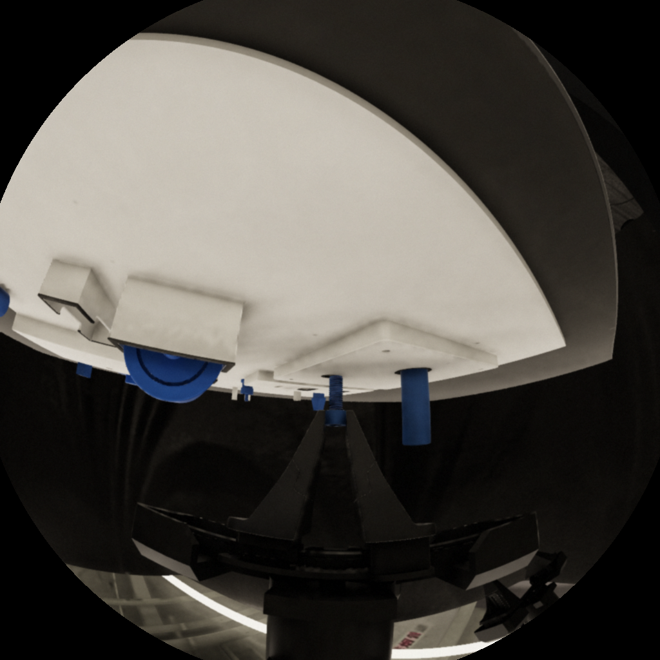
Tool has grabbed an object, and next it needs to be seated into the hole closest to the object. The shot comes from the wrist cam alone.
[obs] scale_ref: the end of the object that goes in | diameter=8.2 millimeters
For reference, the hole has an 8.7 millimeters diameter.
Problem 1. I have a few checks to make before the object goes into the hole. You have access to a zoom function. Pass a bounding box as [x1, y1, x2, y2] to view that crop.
[290, 340, 390, 440]
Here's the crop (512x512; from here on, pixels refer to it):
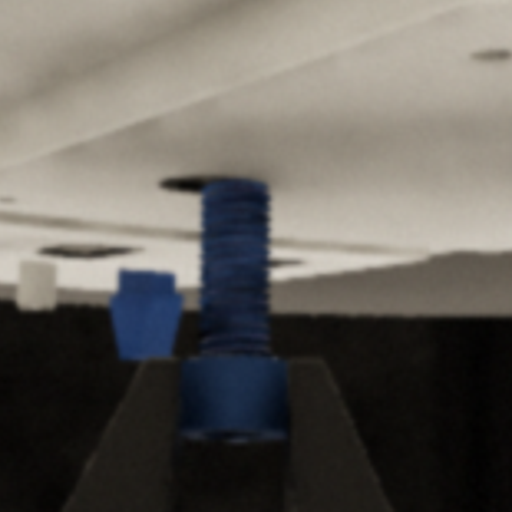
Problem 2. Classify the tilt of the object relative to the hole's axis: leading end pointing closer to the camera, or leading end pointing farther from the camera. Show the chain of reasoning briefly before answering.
If it were straight, the object would be seen about 81° from end-on
It's seen about 73° from end-on
Its rear end leans 81 - 73 = 8° closer to the camera, so its leading end points farther from the camera
So: farther
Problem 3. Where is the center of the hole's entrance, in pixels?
(211, 185)
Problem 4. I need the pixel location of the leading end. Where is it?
(236, 189)
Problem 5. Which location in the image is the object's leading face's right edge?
(271, 189)
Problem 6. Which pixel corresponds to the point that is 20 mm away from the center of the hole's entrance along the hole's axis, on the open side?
(209, 352)
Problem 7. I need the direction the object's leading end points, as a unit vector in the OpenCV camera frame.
[0.01, -0.88, 0.47]
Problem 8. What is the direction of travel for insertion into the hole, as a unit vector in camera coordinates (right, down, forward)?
[0.01, -0.94, 0.34]
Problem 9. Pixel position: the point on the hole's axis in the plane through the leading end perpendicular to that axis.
(211, 195)
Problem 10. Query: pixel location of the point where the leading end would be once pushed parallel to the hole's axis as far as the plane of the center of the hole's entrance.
(236, 179)
